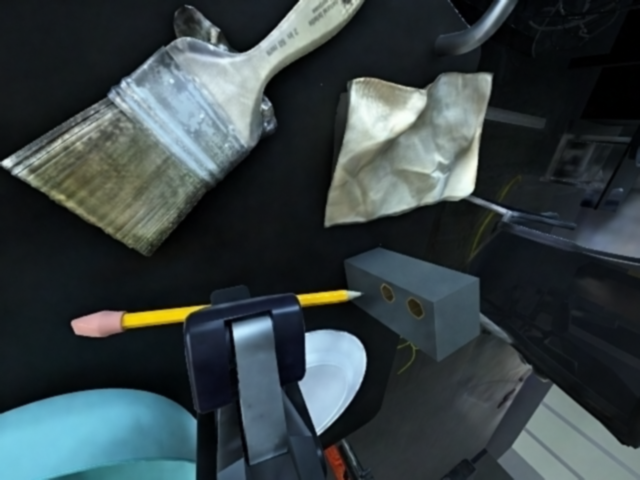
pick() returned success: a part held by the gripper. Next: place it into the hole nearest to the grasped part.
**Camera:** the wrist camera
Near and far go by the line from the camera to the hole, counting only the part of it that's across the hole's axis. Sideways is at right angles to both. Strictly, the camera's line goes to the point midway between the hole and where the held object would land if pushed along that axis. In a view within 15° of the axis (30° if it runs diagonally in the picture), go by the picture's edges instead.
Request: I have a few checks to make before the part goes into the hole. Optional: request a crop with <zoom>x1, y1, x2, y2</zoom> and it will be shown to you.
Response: <zoom>310, 230, 410, 330</zoom>
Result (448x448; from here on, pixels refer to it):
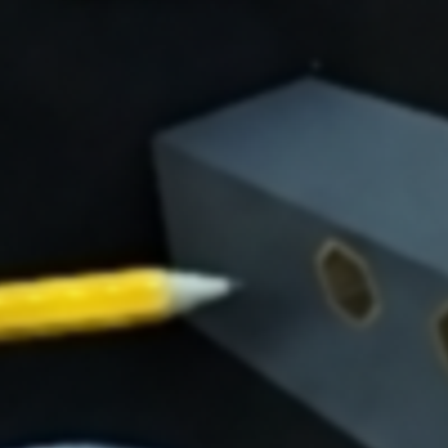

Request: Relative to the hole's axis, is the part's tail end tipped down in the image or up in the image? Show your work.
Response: Leading end at (242, 284)
30 mm back along its center line: (57, 306)
If it were straight, that would be at (75, 359)
The difference has a component of 56.4 px up in the image
At about 6.99 px/mm, that's 56.4 / 6.99 = 8.1 mm
Its tail end leans asin(8.1 / 30) = 16° that way, so its leading end points down in the image
Answer: up

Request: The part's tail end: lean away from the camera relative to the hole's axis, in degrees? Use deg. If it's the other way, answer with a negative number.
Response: +2
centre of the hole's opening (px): (346, 283)
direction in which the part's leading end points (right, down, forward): [0.96, -0.05, 0.27]
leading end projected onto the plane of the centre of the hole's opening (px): (331, 244)
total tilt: 16°
